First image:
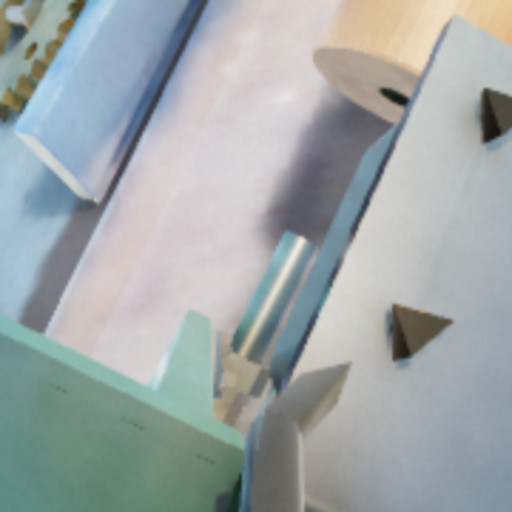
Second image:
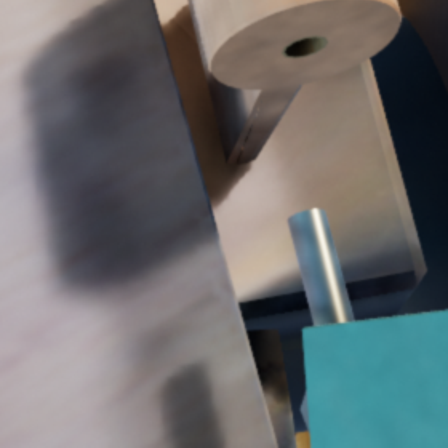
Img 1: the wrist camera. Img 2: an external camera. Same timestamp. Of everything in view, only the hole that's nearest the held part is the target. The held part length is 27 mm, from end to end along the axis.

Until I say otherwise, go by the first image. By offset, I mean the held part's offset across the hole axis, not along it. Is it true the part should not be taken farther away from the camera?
Yes

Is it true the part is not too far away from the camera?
No

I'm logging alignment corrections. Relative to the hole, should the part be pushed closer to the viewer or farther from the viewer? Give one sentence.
It should be pushed closer to the viewer.

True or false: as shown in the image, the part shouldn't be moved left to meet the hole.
True

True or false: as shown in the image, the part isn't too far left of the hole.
False
